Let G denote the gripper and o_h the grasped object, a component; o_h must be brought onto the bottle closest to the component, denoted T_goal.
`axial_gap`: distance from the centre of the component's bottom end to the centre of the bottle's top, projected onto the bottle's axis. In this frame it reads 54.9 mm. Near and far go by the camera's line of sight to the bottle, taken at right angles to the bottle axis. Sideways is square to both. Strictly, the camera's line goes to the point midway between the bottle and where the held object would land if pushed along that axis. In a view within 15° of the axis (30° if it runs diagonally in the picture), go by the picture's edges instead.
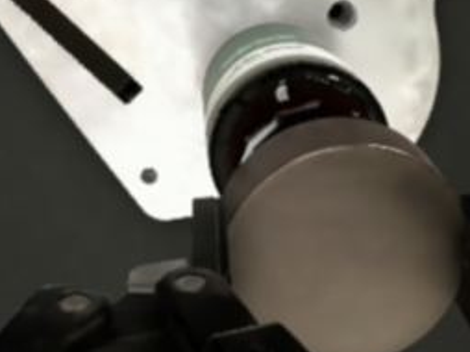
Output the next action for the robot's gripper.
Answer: Shift the component 0.5 mm to the right and 11.4 mm further from the camera. Then guide it straight on.

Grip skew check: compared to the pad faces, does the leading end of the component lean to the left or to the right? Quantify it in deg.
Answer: 1° right

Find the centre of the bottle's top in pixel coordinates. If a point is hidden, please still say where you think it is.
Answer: (314, 182)

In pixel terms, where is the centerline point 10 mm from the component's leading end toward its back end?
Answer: (340, 249)

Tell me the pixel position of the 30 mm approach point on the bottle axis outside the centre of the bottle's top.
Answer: (333, 223)

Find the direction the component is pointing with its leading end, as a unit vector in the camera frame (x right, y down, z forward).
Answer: [-0.02, -0.33, 0.94]

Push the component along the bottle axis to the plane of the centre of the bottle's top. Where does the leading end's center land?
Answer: (298, 151)

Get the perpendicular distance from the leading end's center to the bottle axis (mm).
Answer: 11.4
